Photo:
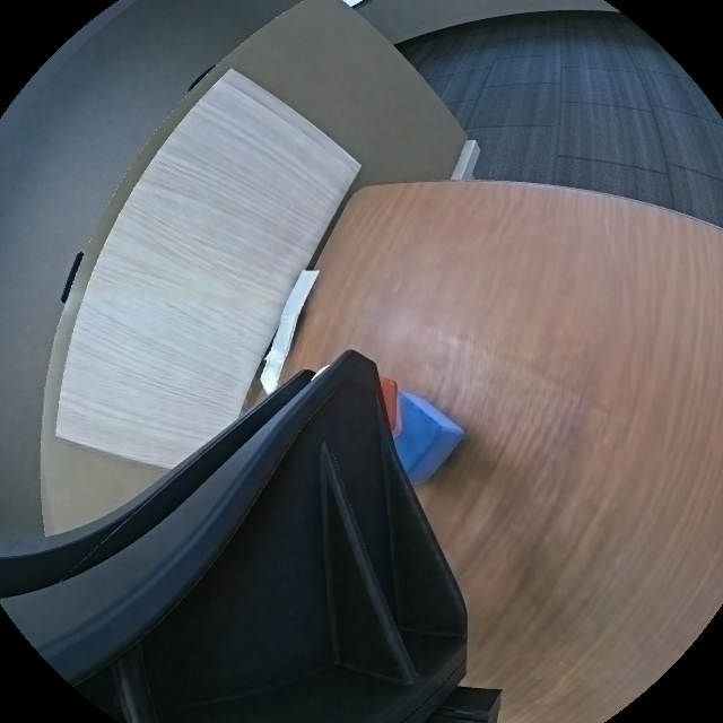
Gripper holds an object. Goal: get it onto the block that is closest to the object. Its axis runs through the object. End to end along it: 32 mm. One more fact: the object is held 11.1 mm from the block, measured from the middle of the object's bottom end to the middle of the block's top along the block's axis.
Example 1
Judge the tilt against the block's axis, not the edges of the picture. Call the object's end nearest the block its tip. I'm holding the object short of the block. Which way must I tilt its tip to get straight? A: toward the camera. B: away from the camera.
B
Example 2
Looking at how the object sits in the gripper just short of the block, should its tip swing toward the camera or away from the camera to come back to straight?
Its tip should swing 4° away from the camera.
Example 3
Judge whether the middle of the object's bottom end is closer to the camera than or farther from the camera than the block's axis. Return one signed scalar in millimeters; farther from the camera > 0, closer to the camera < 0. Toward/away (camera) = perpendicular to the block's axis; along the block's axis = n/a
-2.2
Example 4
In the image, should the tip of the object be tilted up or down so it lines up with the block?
up
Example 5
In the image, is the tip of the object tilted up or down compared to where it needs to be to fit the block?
down
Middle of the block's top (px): (393, 436)
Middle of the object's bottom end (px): (385, 424)
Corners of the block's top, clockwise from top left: (392, 385), (443, 428), (394, 489), (351, 442)
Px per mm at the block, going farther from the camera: 2.2
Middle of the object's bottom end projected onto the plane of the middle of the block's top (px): (400, 427)
